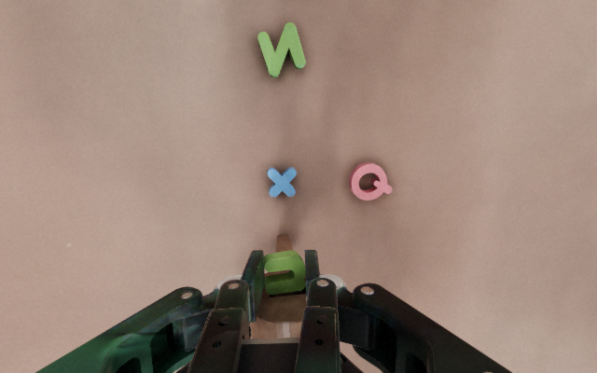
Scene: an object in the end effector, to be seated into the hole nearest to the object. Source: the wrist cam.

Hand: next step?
Roll the object 8° clockwise, as seen from its rear end. Move the object 2 mm to the right and 2 mm away from the viewer. Then slide it straight in.

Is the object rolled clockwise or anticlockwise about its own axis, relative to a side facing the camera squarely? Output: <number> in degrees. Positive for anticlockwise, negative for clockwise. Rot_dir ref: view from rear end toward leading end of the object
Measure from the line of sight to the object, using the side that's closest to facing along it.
8

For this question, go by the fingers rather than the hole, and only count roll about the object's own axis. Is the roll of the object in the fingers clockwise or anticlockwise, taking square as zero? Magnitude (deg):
Anticlockwise, 13°

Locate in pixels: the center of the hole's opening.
(288, 290)

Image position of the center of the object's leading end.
(286, 289)

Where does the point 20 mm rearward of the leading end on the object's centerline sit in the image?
(283, 259)

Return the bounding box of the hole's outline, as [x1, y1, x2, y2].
[268, 284, 310, 297]

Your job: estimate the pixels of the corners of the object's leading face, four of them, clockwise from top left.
(268, 288), (301, 282), (305, 289), (269, 297)

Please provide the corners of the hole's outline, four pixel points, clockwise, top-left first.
(268, 288), (308, 284), (310, 293), (268, 297)

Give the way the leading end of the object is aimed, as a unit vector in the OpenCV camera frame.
[0.07, 0.97, 0.23]

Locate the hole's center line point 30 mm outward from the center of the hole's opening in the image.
(286, 246)

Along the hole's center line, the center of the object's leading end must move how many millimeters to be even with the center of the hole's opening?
2 mm

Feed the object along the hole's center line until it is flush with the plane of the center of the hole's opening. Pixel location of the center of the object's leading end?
(286, 292)
